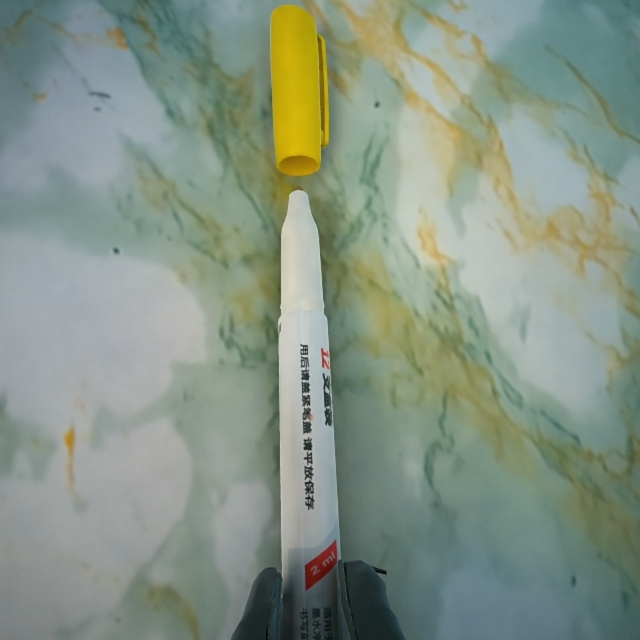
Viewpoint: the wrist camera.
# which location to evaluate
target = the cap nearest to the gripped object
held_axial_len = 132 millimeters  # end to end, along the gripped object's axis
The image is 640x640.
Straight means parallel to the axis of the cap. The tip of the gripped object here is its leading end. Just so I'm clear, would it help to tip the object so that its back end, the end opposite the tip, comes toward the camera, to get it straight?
No

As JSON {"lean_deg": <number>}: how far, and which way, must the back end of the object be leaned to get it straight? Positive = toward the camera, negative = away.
{"lean_deg": -8}

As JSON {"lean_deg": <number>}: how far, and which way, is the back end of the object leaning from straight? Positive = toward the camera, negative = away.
{"lean_deg": 8}

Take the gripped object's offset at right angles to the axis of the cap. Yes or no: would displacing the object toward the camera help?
No

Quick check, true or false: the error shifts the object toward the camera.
True

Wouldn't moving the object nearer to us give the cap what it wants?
No
